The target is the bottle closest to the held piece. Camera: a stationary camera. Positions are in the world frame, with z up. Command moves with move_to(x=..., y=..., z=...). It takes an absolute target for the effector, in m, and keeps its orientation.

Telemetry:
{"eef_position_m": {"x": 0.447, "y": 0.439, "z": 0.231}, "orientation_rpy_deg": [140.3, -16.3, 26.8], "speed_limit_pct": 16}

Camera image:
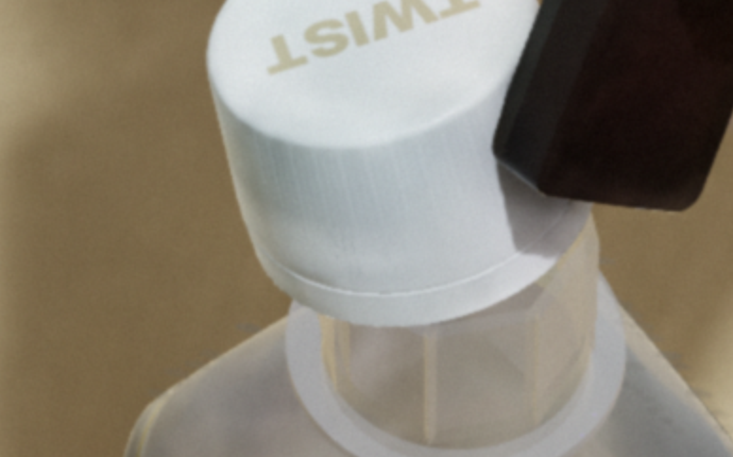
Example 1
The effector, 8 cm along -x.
move_to(x=0.367, y=0.439, z=0.231)
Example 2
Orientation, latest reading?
[140.3, -16.3, 26.8]
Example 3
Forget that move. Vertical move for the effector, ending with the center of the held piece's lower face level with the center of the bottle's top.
move_to(x=0.447, y=0.439, z=0.222)
